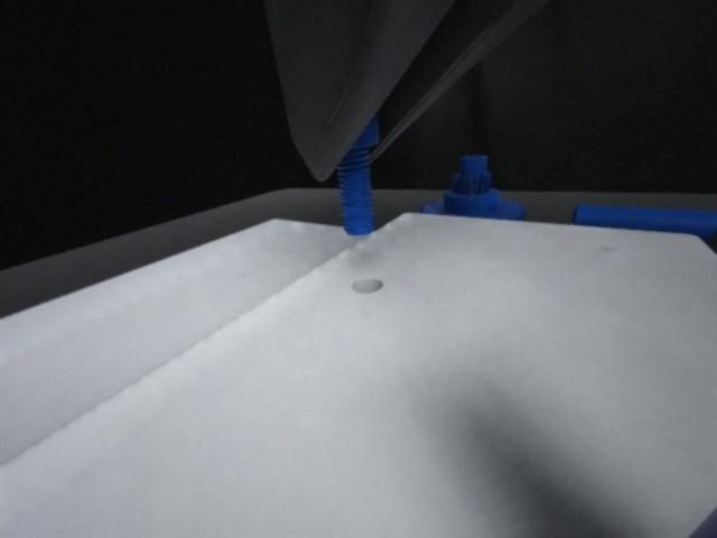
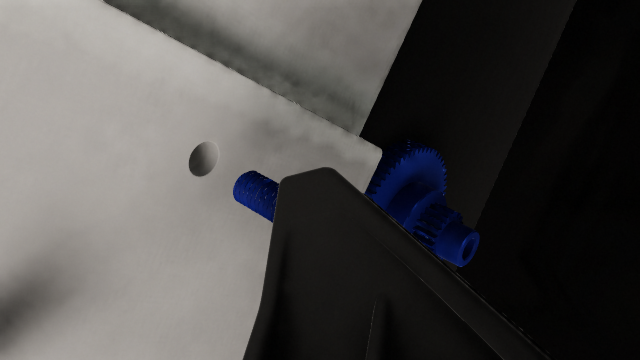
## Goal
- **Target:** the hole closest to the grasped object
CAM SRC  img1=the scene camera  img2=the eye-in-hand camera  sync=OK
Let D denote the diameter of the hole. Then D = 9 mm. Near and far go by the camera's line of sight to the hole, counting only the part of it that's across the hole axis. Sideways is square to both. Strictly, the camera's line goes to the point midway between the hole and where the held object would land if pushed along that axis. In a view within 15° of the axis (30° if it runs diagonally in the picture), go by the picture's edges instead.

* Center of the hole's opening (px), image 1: (367, 284)
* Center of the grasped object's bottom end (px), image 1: (359, 230)
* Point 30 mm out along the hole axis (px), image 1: (357, 179)
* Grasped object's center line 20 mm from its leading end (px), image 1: (351, 147)
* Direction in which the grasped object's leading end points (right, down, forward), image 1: [0.09, 0.89, 0.45]
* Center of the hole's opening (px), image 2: (204, 159)
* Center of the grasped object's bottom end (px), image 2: (246, 186)
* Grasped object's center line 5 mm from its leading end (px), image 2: (260, 194)
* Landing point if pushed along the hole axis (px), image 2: (198, 159)
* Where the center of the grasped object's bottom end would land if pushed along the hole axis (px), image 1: (364, 288)
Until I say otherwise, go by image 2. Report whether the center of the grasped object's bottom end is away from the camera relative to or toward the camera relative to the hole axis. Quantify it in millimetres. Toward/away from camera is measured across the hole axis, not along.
Toward, 1.8 mm
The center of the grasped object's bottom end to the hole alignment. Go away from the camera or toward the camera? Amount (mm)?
Away, 1.8 mm
